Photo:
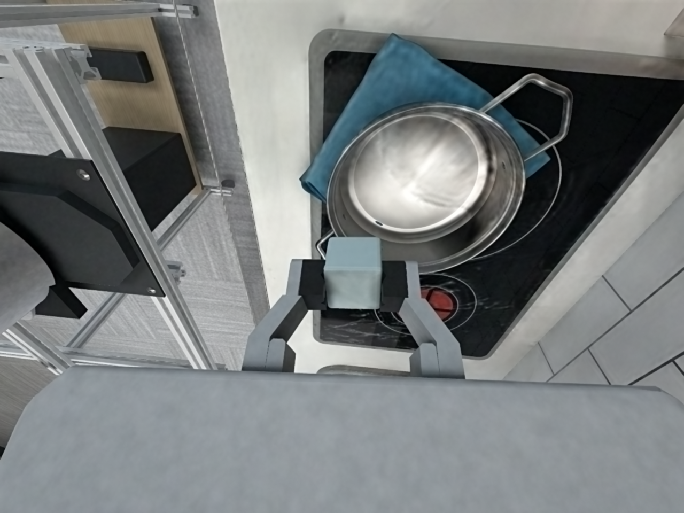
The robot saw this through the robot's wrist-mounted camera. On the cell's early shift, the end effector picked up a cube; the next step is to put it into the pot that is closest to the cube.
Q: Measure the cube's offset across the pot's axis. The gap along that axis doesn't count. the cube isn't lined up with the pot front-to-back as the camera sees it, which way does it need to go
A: forward, toward the camera
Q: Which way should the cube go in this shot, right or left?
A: It should go right.
